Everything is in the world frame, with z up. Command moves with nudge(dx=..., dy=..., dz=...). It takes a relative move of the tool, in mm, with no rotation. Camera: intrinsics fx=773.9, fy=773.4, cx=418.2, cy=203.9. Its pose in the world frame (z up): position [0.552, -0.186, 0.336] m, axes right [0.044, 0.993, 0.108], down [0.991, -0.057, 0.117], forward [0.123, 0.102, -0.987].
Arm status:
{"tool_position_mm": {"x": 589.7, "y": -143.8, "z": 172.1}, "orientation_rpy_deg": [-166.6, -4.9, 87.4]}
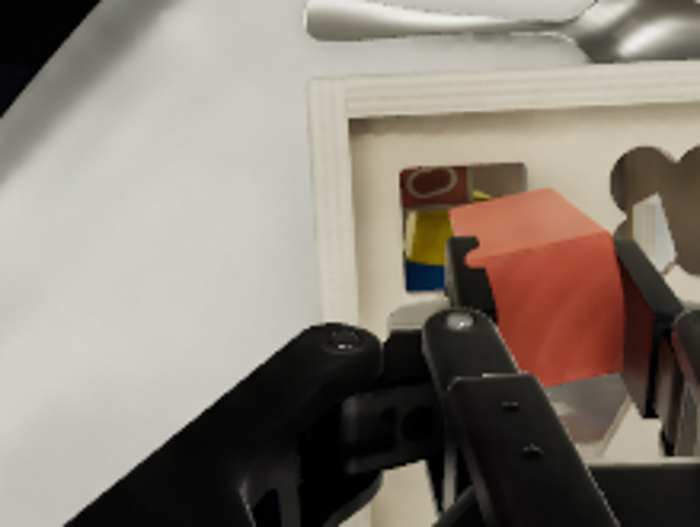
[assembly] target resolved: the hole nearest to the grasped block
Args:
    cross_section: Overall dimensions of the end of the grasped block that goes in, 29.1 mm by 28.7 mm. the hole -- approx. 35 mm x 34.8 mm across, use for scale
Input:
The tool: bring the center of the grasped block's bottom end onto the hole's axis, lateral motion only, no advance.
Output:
nudge(dx=-5.6, dy=-11.9, dz=0.0)

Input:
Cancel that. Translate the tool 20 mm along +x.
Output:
nudge(dx=20.0, dy=0.0, dz=0.0)
